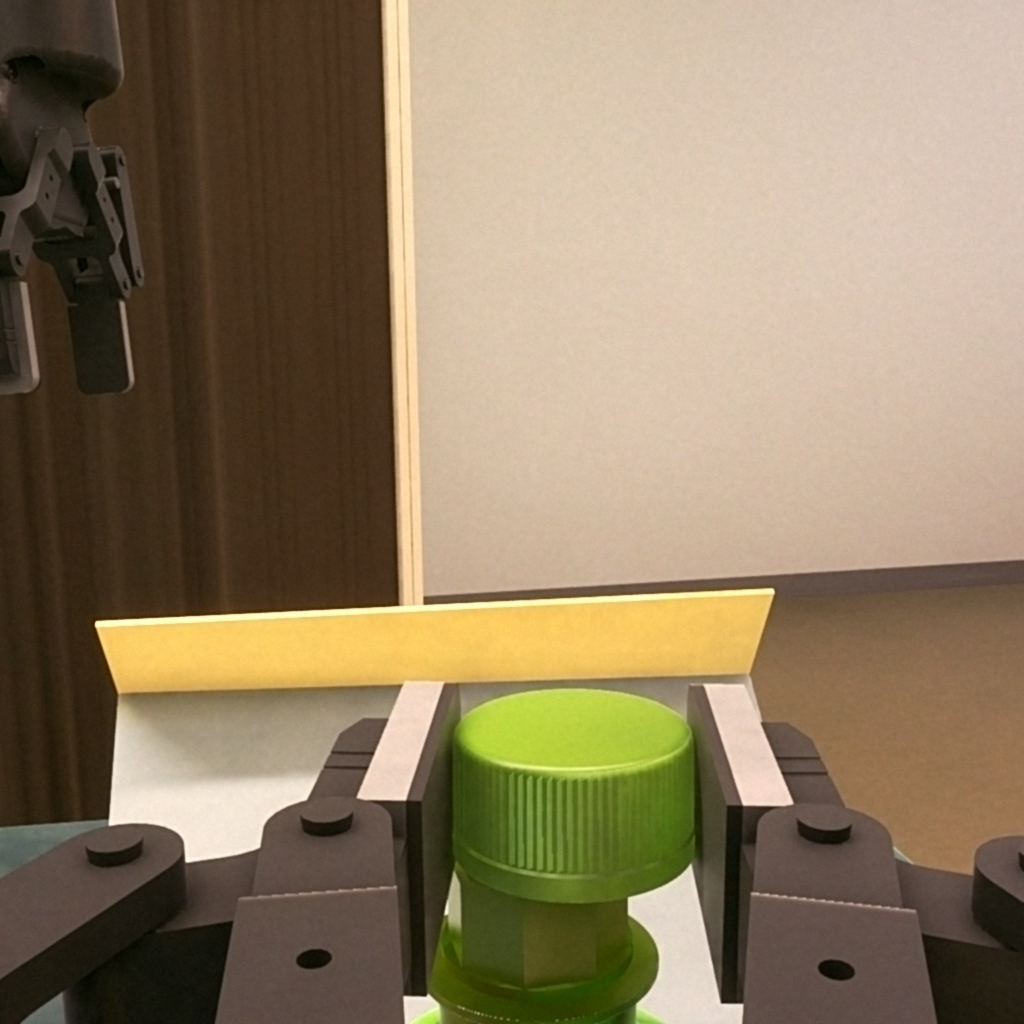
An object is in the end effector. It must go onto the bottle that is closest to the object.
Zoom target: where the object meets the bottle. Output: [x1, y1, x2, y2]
[290, 514, 800, 1024]
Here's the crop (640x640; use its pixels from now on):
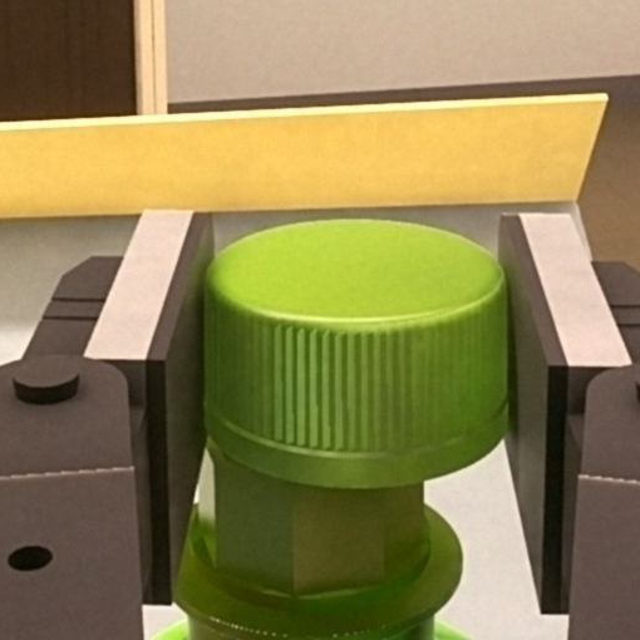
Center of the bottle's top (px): (309, 431)
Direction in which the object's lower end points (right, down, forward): [0.01, 0.98, 0.18]
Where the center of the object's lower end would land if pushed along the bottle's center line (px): (355, 488)
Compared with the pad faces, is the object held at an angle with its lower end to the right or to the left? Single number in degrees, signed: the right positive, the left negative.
0
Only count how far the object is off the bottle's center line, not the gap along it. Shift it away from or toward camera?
Away
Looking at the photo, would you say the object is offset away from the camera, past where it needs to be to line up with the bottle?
No
